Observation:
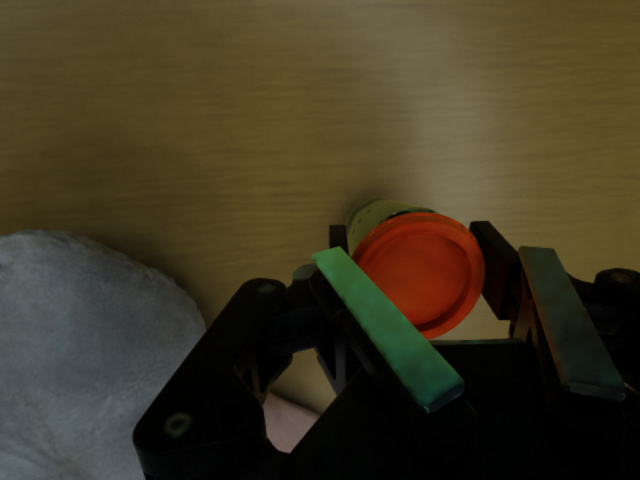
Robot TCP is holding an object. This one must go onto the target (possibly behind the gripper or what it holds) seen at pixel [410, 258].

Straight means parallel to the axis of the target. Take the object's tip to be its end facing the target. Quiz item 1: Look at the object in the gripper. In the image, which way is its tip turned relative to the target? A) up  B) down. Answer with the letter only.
A
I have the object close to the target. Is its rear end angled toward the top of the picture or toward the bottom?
Bottom
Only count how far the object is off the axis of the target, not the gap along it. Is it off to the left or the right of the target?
left
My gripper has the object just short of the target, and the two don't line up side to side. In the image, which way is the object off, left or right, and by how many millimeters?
Left, 6.3 mm
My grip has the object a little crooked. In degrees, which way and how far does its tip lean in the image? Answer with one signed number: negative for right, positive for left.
-5.3°
